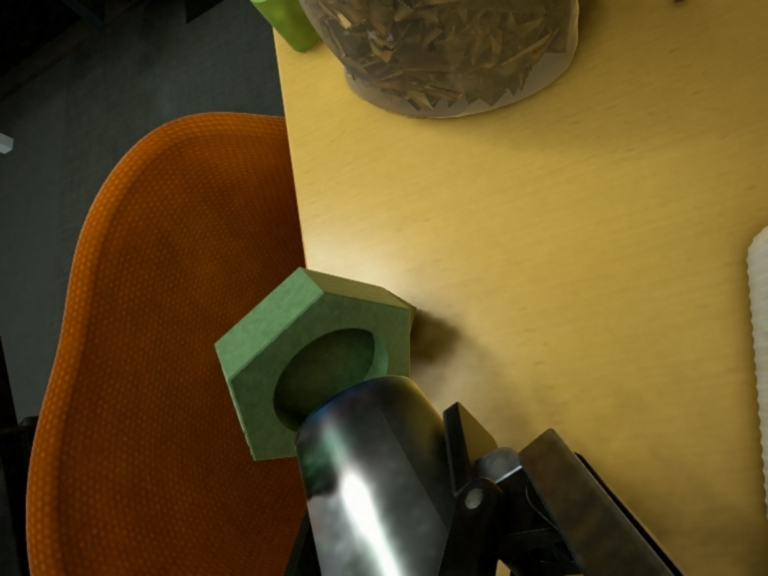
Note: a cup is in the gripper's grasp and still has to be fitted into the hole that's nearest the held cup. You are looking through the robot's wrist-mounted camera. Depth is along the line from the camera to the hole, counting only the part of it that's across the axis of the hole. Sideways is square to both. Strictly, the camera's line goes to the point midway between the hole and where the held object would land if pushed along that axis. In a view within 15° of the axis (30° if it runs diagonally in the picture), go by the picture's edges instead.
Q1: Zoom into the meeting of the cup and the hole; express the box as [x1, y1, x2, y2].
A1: [200, 236, 540, 576]
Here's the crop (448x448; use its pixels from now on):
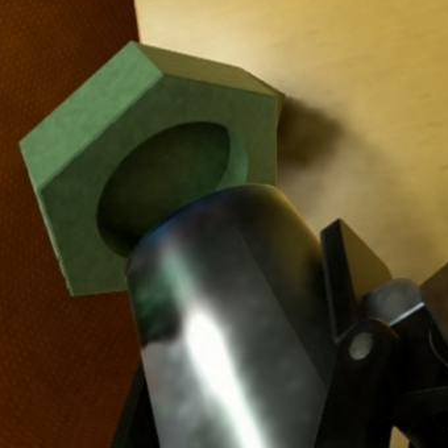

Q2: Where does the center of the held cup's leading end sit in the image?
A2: (207, 235)

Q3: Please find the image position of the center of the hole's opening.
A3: (178, 193)

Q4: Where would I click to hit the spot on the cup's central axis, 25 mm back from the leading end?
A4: (243, 313)

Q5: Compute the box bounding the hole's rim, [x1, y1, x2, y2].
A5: [97, 121, 247, 260]

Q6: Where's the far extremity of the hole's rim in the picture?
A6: (208, 234)

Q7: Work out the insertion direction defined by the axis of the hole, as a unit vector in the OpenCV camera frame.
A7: [-0.53, -0.41, 0.74]

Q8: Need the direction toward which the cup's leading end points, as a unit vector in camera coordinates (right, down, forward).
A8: [-0.44, -0.65, 0.62]

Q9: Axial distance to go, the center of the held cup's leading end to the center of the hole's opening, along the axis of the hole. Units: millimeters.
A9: 21.3 mm

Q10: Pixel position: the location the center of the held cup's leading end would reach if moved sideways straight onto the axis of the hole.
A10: (208, 234)

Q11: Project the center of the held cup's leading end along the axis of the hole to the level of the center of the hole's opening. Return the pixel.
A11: (177, 194)

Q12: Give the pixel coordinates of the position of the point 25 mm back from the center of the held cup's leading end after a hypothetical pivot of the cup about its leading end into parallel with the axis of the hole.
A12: (251, 296)

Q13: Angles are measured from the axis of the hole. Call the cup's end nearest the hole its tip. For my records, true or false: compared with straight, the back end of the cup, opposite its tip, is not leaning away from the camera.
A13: False

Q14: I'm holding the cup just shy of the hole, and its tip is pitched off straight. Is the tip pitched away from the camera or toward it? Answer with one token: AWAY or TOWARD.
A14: TOWARD

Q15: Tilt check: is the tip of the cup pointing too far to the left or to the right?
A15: right

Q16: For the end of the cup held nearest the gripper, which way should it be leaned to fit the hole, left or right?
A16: right
